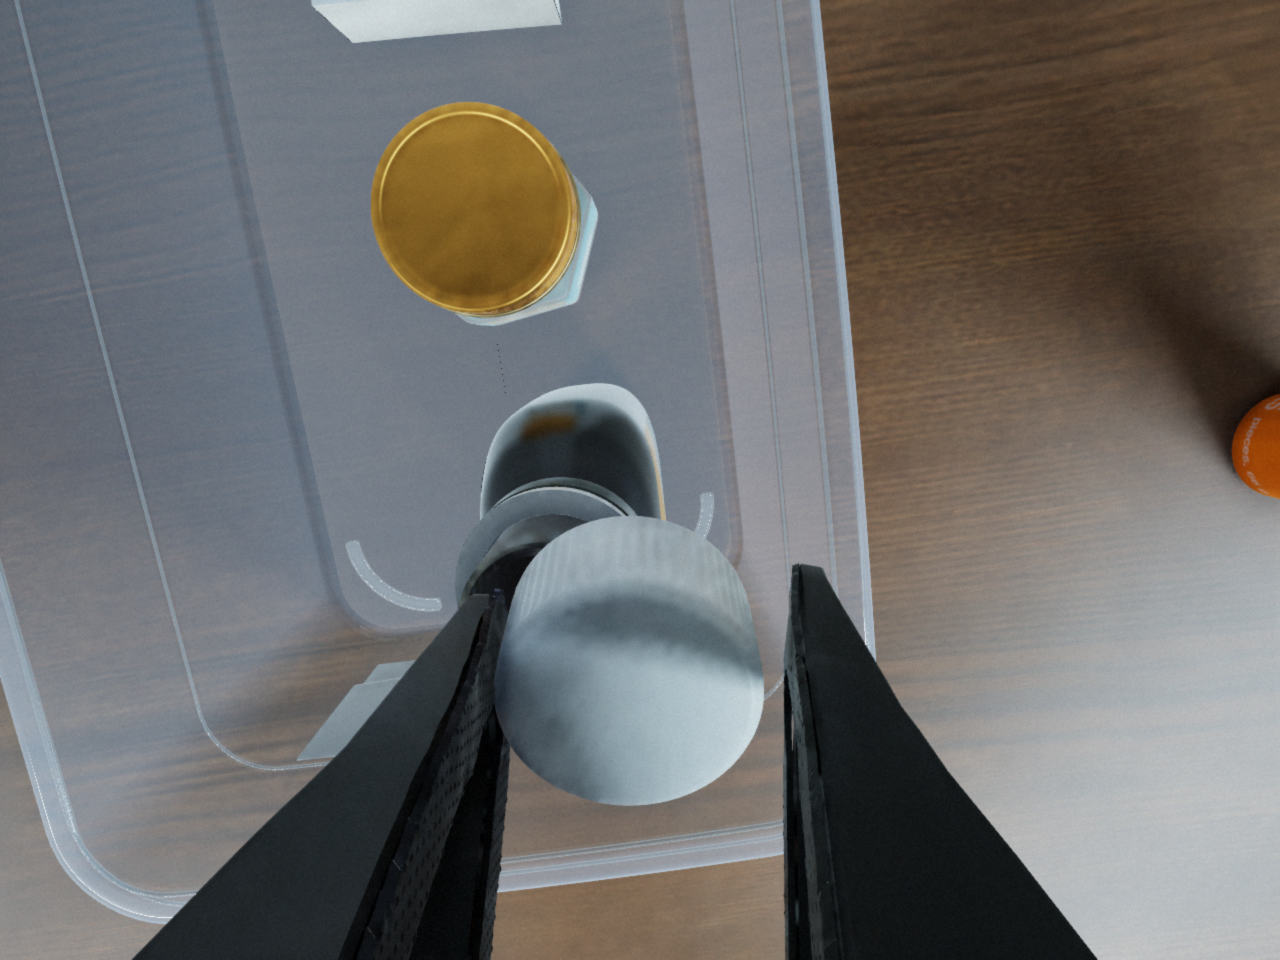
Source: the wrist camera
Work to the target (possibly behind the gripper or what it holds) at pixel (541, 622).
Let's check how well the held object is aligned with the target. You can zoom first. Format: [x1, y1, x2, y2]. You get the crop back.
[330, 310, 900, 880]
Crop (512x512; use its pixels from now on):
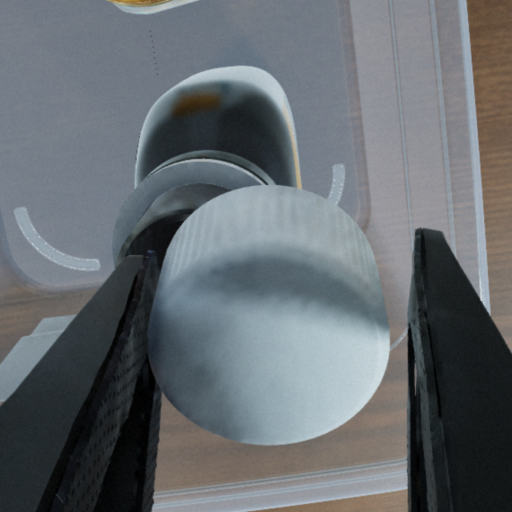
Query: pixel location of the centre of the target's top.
x=189, y=280
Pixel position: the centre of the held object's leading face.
x=269, y=281
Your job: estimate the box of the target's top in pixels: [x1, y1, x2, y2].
[114, 206, 264, 351]
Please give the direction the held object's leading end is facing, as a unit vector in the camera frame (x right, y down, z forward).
[0.00, -0.38, 0.93]
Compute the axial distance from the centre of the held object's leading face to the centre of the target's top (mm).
4.0
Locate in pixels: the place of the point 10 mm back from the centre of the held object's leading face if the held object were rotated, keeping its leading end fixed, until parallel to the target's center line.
x=267, y=308
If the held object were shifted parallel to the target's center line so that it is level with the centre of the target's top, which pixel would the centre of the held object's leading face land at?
x=270, y=272
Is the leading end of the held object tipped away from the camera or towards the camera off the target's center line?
Towards
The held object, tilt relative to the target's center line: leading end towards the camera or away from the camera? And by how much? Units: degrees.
12° towards
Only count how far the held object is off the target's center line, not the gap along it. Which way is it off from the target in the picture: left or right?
Right
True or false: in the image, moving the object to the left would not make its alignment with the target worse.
True
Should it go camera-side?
No.
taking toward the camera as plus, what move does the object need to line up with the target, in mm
-4.1 mm
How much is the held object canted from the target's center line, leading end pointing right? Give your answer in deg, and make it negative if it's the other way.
-4
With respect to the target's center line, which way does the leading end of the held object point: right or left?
Left
